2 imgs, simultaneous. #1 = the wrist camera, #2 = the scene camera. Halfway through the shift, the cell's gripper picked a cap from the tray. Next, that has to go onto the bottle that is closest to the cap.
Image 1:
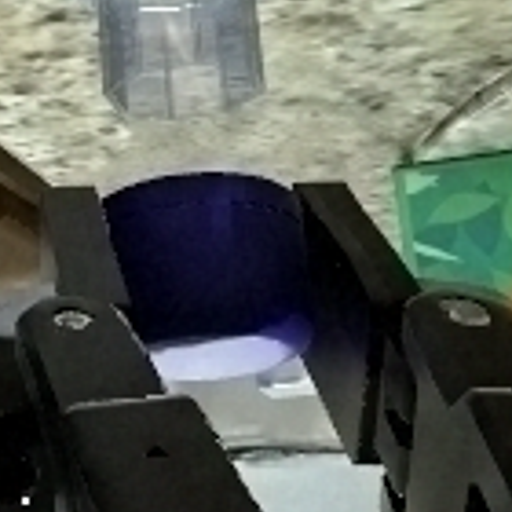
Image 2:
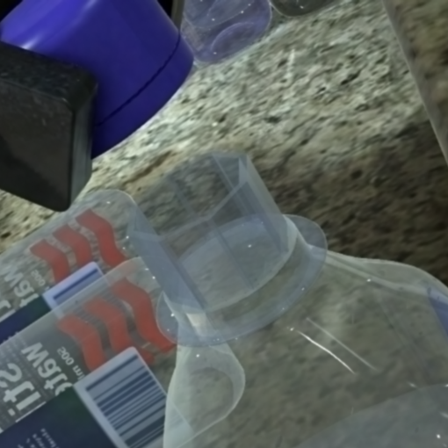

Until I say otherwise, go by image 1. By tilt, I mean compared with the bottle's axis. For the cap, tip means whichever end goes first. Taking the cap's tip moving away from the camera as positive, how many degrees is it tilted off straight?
6°

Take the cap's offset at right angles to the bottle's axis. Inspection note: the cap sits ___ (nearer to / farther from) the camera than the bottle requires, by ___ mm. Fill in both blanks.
Nearer to, 1.8 mm
